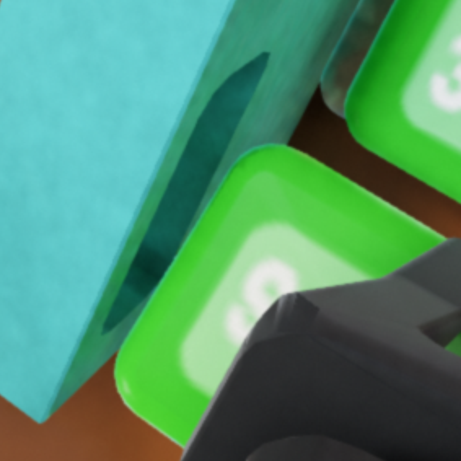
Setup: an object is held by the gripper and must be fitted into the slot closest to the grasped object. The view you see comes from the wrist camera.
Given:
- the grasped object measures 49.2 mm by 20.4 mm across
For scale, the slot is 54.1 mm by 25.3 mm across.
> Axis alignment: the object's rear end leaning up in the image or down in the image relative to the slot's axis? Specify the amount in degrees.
0°

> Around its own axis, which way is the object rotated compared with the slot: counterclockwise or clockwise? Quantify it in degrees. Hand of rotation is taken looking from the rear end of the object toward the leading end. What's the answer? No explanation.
28° clockwise

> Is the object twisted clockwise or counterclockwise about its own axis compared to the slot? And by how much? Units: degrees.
28° clockwise

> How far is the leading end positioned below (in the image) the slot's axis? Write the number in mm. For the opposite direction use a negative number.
+8.1

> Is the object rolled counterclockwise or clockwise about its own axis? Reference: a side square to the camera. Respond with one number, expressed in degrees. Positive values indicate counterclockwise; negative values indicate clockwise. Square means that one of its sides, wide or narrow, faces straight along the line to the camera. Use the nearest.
+8
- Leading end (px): (182, 256)
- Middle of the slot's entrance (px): (183, 197)
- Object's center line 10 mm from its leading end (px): (234, 290)
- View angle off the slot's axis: 78°
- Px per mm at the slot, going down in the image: 6.1
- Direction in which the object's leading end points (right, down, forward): [-0.80, -0.51, 0.30]
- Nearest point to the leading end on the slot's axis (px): (209, 214)
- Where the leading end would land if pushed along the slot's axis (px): (156, 239)
